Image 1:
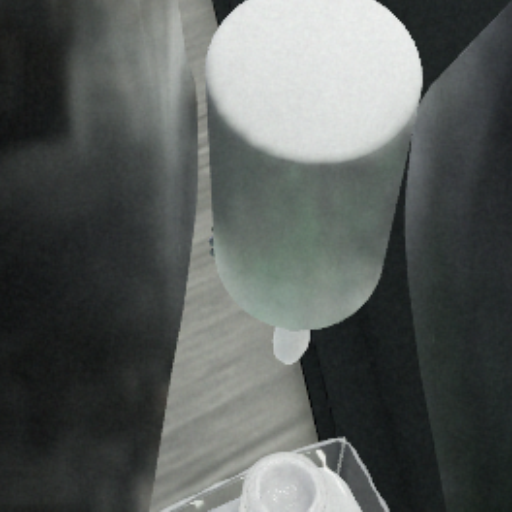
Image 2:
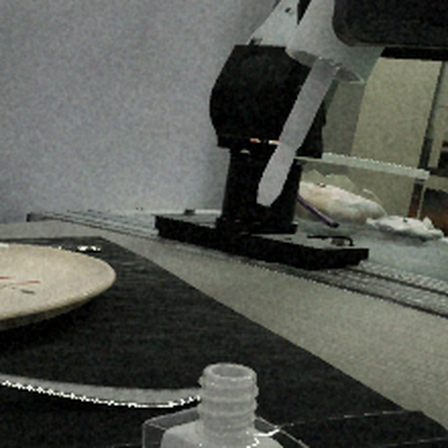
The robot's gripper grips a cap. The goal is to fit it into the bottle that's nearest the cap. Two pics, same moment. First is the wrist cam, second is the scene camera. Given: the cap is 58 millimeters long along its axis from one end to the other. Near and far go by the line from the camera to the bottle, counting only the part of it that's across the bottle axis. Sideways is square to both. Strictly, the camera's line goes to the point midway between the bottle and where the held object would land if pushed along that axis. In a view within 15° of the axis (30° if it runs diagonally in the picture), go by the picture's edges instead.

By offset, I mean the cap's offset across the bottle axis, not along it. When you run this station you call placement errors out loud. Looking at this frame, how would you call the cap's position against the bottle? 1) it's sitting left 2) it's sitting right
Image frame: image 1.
1
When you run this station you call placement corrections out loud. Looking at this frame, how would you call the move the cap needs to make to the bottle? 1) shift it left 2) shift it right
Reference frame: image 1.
2
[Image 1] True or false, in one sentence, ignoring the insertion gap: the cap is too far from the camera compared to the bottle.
False, it is not too far from the camera.
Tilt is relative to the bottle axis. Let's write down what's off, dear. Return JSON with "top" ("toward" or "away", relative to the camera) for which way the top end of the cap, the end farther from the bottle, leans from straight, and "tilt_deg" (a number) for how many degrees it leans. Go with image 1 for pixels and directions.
{"top": "toward", "tilt_deg": 14}
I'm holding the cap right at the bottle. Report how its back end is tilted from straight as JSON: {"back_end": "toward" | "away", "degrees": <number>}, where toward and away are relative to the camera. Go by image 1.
{"back_end": "toward", "degrees": 14}
